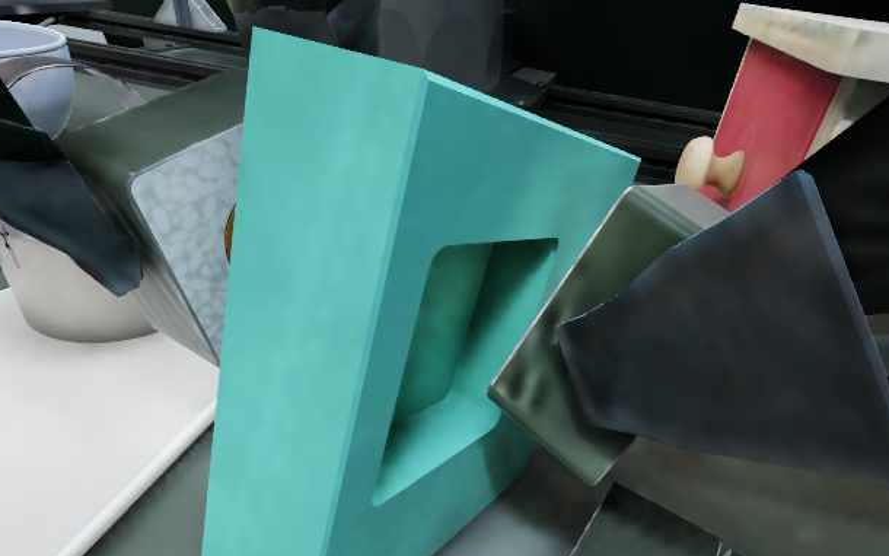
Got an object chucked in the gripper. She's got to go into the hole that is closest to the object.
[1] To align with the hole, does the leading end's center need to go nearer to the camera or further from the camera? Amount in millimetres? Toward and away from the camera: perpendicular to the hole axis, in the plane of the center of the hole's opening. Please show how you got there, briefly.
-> Leading end at (582, 281), hole at (475, 360)
Gap along the axis ≈ 8.3 mm
Pushed straight in, it lands at (538, 264)
Its miss has a component of 17.4 px further from the camera
Scale that way ≈ 2.26 px/mm
Offset = 17.4 / 2.26 = 7.7 mm
Final answer: 7.7 mm nearer
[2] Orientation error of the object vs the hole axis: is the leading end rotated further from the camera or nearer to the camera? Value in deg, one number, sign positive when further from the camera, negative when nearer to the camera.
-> -7
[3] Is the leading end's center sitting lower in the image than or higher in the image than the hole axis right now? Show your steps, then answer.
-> Leading end at (582, 281), hole at (475, 360)
Gap along the axis ≈ 8.3 mm
Pushed straight in, it lands at (538, 264)
Its miss has a component of 113.8 px toward the top of the picture
Scale that way ≈ 6.04 px/mm
Offset = 113.8 / 6.04 = 18.8 mm
Final answer: higher
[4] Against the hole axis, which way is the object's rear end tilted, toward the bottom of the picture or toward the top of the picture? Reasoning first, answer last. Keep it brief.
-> Leading end at (582, 281)
10 mm back along its center line: (632, 317)
If it were straight, that would be at (639, 304)
The difference has a component of 13.8 px toward the bottom of the picture
At about 6.41 px/mm, that's 13.8 / 6.41 = 2.2 mm
Its rear end leans asin(2.2 / 10) = 13° that way, so its leading end points toward the top of the picture
Final answer: down
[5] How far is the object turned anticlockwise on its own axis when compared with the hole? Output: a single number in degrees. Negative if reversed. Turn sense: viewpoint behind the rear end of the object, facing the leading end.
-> 3
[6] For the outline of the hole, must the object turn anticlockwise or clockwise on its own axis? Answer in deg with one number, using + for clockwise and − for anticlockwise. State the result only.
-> 3
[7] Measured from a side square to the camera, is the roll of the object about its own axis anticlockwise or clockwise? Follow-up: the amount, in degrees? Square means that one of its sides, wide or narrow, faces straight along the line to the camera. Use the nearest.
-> 18° anticlockwise
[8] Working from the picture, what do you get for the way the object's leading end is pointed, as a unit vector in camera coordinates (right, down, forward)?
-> [-0.75, -0.61, 0.26]
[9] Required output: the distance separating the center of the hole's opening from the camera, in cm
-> 8.6 cm
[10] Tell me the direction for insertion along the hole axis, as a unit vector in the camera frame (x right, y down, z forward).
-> [-0.81, -0.41, 0.41]
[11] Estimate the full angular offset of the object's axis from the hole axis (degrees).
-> 14
